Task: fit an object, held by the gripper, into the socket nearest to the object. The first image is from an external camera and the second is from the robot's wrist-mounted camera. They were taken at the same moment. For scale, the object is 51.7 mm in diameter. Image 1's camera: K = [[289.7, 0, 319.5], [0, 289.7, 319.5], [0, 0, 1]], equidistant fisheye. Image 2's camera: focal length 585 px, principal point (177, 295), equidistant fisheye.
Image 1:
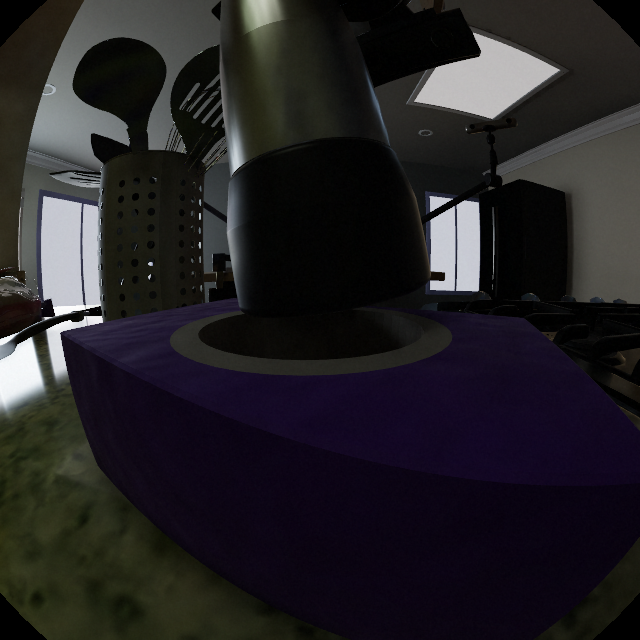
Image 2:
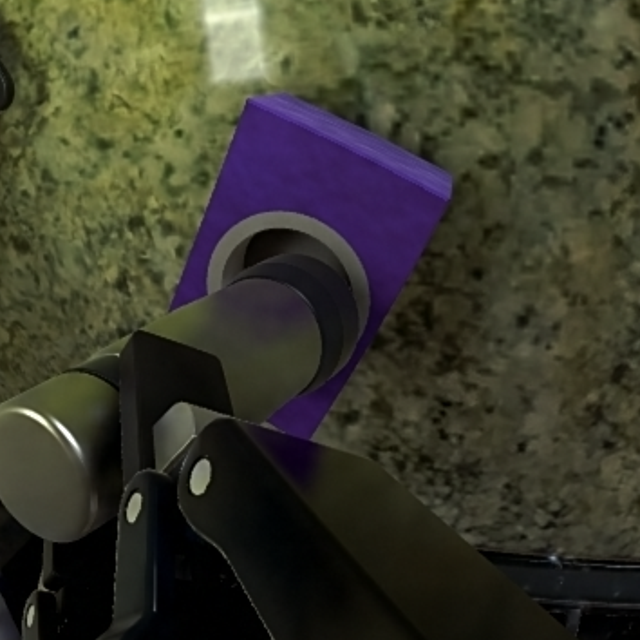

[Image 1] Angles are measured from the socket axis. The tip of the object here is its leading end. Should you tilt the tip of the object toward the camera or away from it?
toward
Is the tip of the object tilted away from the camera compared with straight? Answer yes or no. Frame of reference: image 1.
yes
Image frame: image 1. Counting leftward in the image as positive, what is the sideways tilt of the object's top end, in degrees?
10°
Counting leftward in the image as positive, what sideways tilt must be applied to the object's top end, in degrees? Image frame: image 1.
-10°
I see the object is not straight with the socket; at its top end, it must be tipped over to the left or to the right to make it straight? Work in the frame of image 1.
It must be tipped to the right.
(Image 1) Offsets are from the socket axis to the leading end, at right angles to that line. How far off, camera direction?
6.9 mm too far from the camera.
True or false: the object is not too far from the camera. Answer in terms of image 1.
False
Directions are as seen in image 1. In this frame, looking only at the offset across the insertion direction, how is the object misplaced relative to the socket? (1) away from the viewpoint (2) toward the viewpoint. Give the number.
1
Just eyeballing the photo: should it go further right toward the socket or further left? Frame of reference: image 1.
It should go further left.
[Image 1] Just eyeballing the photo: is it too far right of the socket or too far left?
It's too far right.
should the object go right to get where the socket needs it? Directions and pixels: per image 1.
no
